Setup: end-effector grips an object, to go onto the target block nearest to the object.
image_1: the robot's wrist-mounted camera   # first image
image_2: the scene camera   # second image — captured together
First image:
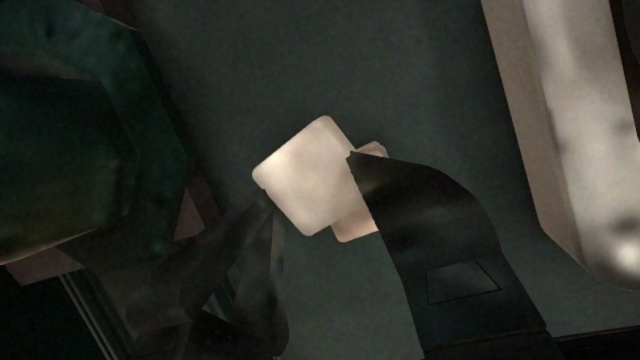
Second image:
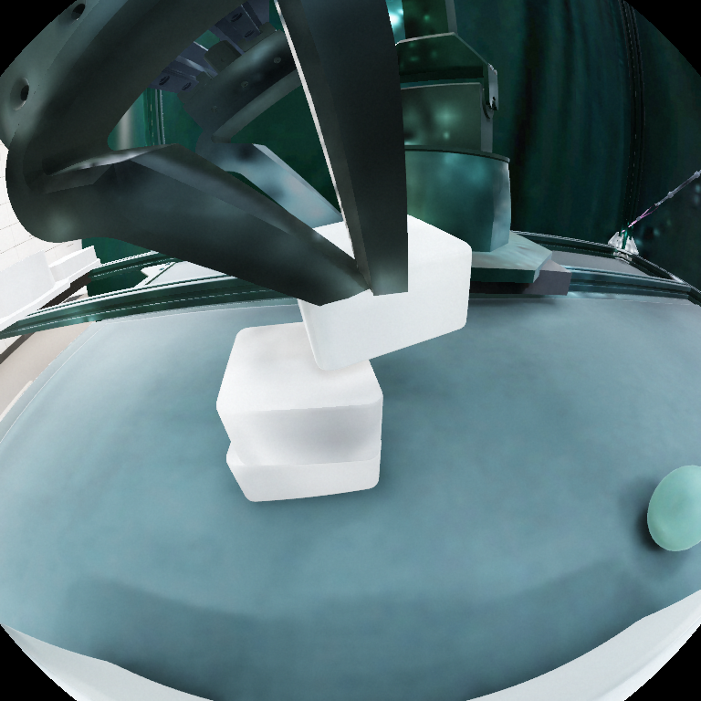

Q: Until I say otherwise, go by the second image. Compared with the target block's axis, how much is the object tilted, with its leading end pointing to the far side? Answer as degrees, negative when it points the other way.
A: 5.6
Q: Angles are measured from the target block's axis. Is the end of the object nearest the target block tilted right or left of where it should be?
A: right
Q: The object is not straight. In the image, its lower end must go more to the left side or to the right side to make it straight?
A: left
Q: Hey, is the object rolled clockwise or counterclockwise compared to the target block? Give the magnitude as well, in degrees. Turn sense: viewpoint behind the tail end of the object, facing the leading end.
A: 10.1 deg counterclockwise
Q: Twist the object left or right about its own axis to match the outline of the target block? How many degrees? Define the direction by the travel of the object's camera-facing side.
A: 10.1 deg left
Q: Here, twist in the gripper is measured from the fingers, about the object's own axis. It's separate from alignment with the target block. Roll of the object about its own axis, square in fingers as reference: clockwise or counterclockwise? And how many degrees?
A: 15.8 deg counterclockwise
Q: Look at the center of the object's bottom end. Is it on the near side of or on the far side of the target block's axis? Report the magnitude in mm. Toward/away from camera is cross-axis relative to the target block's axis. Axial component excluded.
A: 10 mm to the far side
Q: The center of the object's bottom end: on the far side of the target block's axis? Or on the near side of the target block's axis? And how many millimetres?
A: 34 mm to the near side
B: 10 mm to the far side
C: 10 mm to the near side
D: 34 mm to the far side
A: B
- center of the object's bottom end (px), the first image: (320, 170)
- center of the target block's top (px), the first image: (357, 200)
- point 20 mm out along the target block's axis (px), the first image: (351, 214)
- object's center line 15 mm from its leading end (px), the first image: (315, 179)
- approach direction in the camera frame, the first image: [0.28, -0.26, 0.92]
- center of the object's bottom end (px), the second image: (372, 309)
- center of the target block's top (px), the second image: (294, 355)
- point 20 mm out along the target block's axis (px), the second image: (284, 285)
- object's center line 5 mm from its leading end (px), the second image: (370, 294)
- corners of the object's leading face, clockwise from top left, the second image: (290, 299), (403, 269), (473, 326), (321, 377)
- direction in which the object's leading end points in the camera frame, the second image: [0.12, 0.77, 0.63]
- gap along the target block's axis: 7 mm
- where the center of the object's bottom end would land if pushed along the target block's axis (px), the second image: (372, 331)
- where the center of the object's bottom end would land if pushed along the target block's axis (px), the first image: (324, 167)
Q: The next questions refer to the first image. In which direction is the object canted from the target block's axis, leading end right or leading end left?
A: left
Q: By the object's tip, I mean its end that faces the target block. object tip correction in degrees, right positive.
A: 7.3
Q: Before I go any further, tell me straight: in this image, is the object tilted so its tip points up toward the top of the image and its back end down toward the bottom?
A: Yes
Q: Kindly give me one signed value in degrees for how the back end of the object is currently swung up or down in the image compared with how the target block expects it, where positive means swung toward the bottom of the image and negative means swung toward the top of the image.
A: +2.7°
